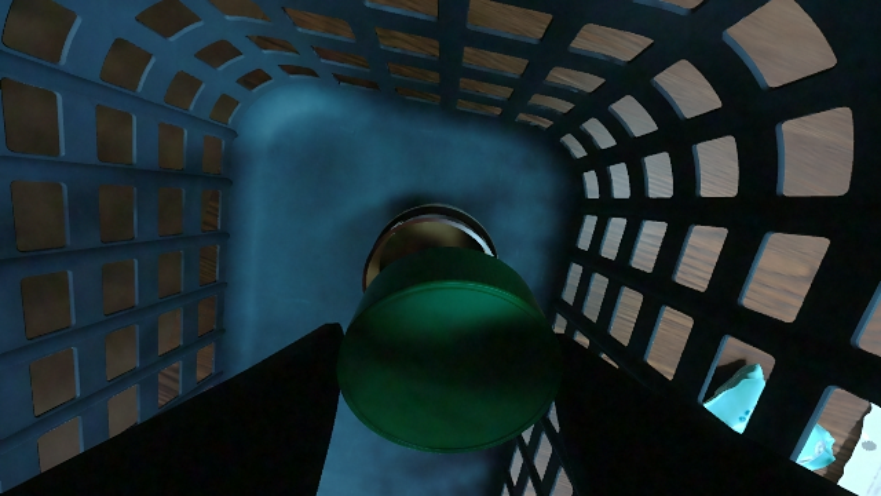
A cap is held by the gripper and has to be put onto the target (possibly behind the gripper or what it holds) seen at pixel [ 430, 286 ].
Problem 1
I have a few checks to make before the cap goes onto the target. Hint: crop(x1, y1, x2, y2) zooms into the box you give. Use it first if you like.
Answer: crop(310, 140, 630, 460)
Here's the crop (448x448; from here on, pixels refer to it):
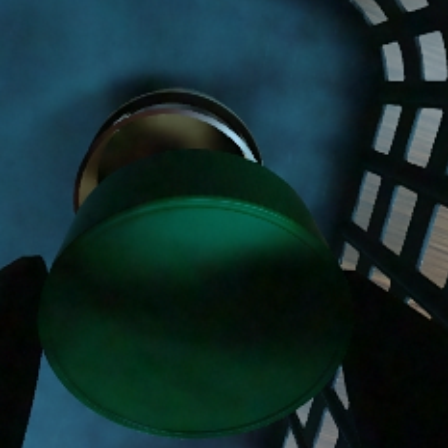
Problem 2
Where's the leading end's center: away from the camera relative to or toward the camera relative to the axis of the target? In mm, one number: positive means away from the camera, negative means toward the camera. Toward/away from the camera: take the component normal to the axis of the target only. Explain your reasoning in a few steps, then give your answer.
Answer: Leading end at (192, 266), target at (169, 205)
Gap along the axis ≈ 16.0 mm
Pushed straight on, it lands at (192, 241)
Its miss has a component of 33.5 px away from the camera
Scale that way ≈ 3.07 px/mm
Offset = 33.5 / 3.07 = 10.9 mm
Answer: 10.9
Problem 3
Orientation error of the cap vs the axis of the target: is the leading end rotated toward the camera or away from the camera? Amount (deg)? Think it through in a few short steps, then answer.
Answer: If it were straight, the cap would be seen about 28° from end-on
It's seen about 38° from end-on
Its tail end leans 38 - 28 = 10° away from the camera, so its leading end points toward the camera
Answer: Toward, 10 deg
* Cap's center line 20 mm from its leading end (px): (194, 325)
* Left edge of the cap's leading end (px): (66, 258)
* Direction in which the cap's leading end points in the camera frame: [0.00, -0.36, 0.93]
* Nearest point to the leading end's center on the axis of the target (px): (165, 225)
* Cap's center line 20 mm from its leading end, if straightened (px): (192, 312)
